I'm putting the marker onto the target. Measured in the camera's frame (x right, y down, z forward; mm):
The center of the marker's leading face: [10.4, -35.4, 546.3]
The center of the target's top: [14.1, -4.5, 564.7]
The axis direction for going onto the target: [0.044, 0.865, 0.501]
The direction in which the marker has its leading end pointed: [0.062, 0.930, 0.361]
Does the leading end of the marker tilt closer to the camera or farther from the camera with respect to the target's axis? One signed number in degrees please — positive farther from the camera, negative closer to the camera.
-8.8
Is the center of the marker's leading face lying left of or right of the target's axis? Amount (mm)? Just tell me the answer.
2.1 mm left
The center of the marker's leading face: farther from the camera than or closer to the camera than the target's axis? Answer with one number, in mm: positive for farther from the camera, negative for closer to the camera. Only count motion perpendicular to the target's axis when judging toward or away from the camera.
-0.4
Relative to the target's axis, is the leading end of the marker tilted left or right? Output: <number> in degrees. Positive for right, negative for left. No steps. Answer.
+1.1
